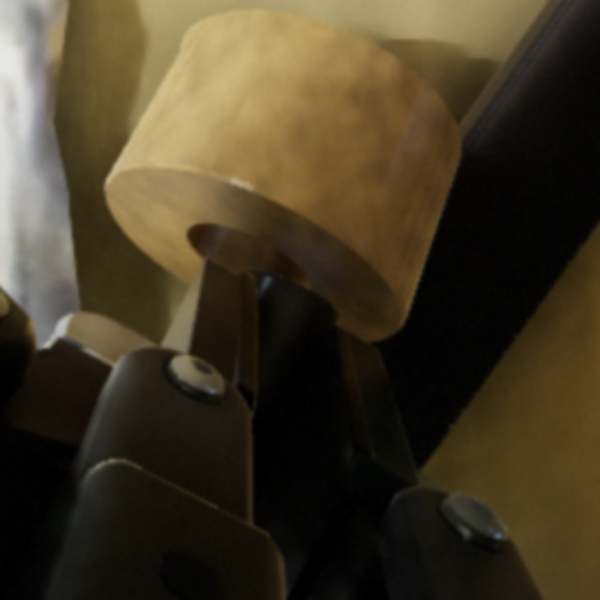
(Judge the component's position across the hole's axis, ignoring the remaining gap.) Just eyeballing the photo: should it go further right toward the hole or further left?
It should go further left.
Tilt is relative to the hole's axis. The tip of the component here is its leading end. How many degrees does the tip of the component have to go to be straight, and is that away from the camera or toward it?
7°, away from the camera
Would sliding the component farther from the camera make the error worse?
No
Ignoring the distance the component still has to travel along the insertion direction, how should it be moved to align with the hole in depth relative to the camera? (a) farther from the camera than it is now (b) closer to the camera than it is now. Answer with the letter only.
a
